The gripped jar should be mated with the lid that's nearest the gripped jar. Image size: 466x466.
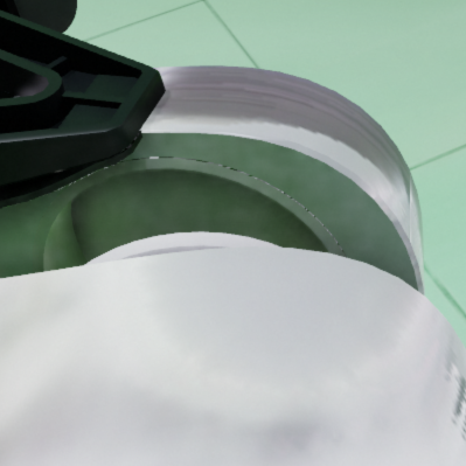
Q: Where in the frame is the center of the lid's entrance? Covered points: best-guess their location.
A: (191, 294)

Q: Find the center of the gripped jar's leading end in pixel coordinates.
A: (199, 355)

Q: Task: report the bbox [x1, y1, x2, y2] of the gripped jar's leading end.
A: [35, 232, 364, 459]

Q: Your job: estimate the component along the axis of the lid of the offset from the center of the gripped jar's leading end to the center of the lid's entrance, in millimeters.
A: 13 mm

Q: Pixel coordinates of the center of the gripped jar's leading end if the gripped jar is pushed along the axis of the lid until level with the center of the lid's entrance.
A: (221, 274)

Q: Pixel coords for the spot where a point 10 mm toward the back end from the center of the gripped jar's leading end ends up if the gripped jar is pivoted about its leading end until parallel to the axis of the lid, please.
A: (178, 432)

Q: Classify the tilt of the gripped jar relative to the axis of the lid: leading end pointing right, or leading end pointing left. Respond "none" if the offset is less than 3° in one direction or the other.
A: left

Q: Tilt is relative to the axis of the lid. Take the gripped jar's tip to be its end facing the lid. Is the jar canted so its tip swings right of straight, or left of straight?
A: Left

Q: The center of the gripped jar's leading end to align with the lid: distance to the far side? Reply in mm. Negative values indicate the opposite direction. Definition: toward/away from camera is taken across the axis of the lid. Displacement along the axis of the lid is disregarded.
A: 5

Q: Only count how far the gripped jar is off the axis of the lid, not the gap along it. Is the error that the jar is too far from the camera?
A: No
